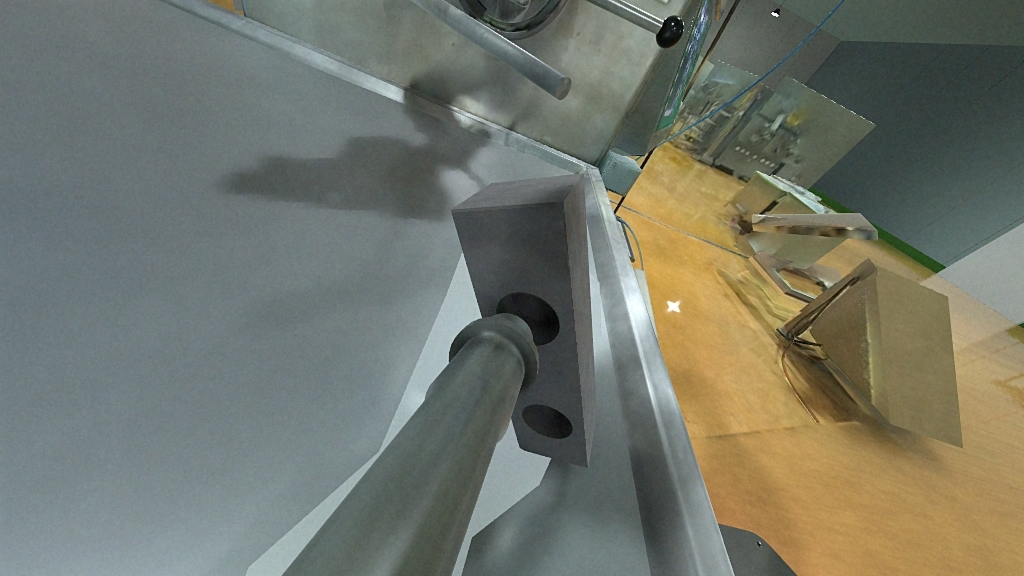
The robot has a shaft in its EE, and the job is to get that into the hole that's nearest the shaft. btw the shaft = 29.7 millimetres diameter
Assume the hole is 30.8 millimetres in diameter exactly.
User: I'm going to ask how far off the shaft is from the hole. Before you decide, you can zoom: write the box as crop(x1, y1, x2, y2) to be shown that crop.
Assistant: crop(310, 106, 780, 576)
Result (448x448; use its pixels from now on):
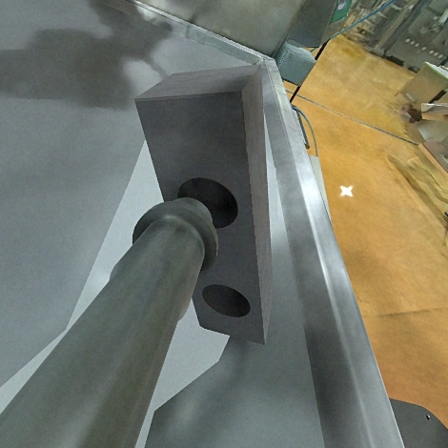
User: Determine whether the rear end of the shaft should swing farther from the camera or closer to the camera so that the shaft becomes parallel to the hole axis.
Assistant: Farther
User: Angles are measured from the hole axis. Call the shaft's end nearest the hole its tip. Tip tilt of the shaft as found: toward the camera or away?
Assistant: As found, the tip is tilted 22.7° away from the camera.
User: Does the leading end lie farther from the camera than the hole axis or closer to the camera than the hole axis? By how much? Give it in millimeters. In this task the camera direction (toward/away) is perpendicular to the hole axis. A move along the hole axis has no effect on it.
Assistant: 5.9 mm closer
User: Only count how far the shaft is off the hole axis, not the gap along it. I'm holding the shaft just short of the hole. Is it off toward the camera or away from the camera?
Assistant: It's off toward the camera.
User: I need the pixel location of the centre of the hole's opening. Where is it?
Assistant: [206, 204]
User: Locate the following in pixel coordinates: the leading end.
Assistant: [187, 220]
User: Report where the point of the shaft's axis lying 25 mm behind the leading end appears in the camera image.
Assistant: [171, 249]
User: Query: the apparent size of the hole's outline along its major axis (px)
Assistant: 64
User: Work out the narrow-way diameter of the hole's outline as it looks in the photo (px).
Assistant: 46
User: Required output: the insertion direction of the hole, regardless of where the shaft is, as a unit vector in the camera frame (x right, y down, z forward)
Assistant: [0.36, -0.53, 0.77]
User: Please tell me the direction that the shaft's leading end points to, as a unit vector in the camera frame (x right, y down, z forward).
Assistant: [0.20, -0.23, 0.95]
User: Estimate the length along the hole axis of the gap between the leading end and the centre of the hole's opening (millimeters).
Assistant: 20.3
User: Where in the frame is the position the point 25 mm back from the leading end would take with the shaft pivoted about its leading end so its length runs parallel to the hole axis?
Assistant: [161, 268]
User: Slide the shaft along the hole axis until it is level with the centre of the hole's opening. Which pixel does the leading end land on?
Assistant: [203, 192]
